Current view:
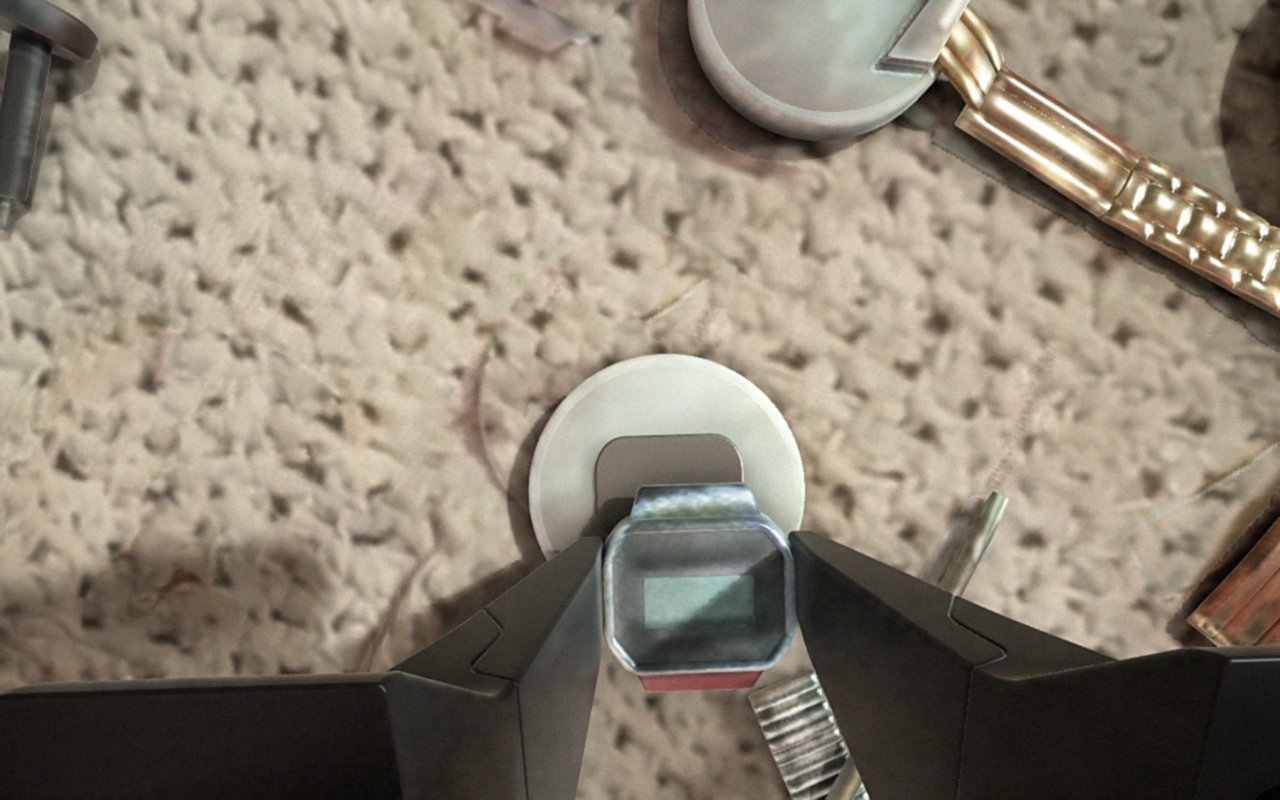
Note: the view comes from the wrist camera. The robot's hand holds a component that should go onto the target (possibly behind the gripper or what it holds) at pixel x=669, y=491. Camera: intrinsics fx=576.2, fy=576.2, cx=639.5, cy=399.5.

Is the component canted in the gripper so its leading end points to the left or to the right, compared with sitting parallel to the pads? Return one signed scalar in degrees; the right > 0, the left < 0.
0
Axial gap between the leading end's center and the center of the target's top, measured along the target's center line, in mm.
Can't tell exactly when looking along the axis: probably 5 to 18 mm. A side view would settle it.
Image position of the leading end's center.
(695, 583)
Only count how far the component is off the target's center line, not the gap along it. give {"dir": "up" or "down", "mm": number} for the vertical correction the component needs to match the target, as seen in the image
{"dir": "up", "mm": 16.3}
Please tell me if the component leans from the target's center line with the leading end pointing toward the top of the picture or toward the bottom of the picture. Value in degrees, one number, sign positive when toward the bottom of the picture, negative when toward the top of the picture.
0
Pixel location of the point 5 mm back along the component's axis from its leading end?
(697, 593)
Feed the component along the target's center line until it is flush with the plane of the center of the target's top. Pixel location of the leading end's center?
(692, 572)
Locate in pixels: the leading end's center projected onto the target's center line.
(671, 497)
